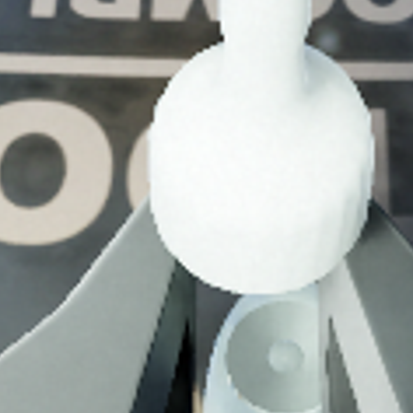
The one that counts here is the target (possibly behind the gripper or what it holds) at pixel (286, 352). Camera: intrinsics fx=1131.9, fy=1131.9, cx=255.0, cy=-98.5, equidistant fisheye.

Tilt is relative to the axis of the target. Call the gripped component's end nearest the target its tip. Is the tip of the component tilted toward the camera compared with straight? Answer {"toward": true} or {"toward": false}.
{"toward": true}
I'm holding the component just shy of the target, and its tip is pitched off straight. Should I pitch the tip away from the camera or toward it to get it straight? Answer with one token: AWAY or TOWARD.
AWAY
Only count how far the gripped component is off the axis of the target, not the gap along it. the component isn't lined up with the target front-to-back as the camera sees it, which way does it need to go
forward, toward the camera
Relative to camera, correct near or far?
Near
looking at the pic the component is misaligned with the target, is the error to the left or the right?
to the left
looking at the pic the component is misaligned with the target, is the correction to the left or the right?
to the right
